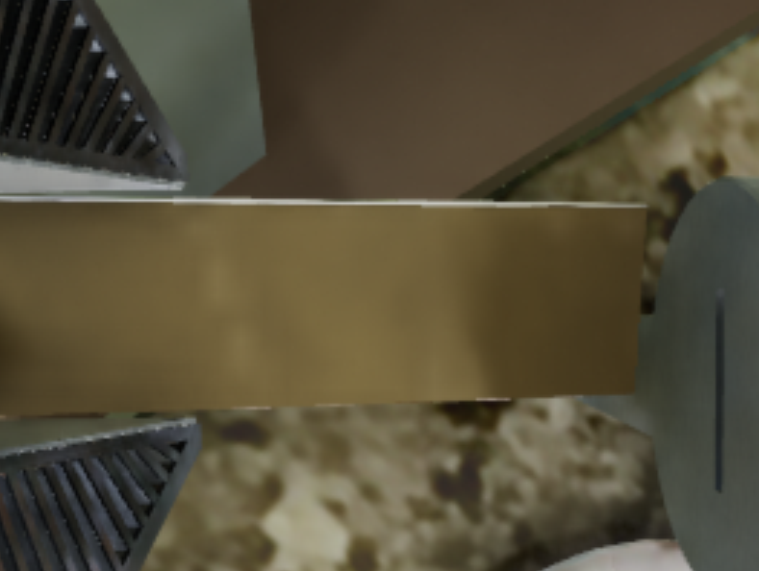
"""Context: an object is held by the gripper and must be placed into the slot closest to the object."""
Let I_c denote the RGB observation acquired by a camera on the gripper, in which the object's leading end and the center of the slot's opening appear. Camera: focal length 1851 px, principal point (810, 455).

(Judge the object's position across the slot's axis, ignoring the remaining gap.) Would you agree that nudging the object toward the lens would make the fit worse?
No
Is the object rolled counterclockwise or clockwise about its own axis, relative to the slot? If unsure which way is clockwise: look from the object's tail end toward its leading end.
Clockwise
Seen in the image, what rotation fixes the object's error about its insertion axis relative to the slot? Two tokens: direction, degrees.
anticlockwise 12
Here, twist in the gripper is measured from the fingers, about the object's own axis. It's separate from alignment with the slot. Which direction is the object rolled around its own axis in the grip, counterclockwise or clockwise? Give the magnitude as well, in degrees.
14° clockwise
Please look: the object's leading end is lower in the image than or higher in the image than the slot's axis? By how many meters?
0.011 m higher
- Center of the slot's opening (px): (719, 391)
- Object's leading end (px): (639, 299)
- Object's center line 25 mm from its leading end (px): (435, 301)
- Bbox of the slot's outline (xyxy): [714, 290, 724, 493]
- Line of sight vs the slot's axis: 68°
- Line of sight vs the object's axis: 70°
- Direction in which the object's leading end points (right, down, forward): [0.91, -0.04, 0.42]
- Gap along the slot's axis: 0.010 m
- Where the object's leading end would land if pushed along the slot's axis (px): (712, 299)
